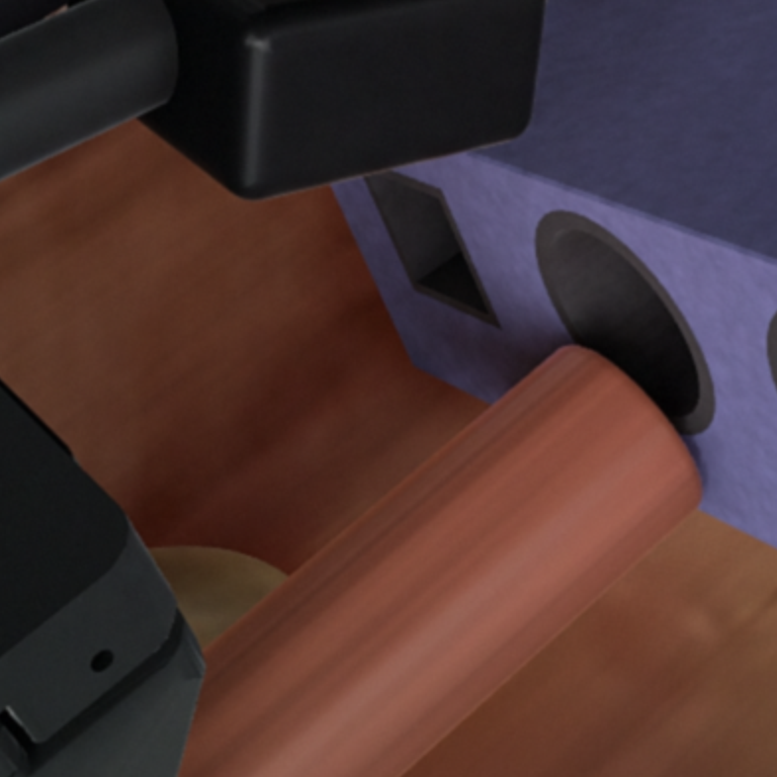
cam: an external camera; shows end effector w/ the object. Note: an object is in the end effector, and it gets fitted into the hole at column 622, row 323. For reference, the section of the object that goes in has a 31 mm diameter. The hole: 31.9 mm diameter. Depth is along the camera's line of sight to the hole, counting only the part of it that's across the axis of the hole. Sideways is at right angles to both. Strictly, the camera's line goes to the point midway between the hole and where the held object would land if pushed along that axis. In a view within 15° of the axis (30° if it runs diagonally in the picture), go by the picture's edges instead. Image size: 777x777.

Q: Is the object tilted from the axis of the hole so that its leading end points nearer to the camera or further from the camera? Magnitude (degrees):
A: 5° nearer

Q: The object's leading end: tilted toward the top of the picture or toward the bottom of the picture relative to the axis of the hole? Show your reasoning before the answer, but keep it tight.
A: Leading end at [634, 422]
50 mm back along its center line: [376, 647]
If it were straight, that would be at [368, 626]
The difference has a component of 22.4 px toward the bottom of the picture
At about 7.2 px/mm, that's 22.4 / 7.2 = 3.1 mm
Its back end leans asin(3.1 / 50) = 4° that way, so its leading end points toward the top of the picture
Final answer: Up

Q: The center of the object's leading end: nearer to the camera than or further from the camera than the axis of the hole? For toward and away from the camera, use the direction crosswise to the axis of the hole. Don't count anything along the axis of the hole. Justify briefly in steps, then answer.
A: Leading end at [634, 422], hole at [622, 323]
Gap along the axis ≈ 1.7 mm
Pushed straight in, it lands at [643, 415]
Its miss has a component of 38.3 px further from the camera
Scale that way ≈ 2.64 px/mm
Offset = 38.3 / 2.64 = 14.5 mm
Final answer: Further

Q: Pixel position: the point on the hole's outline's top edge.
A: [555, 234]

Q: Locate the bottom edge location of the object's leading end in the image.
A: [702, 502]

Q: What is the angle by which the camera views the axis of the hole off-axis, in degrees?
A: 67

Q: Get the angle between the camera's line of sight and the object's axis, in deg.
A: 74

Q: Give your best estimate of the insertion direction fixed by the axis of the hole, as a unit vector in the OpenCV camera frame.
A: [0.74, -0.52, 0.43]

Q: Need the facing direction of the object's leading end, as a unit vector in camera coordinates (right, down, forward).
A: [0.73, -0.60, 0.34]
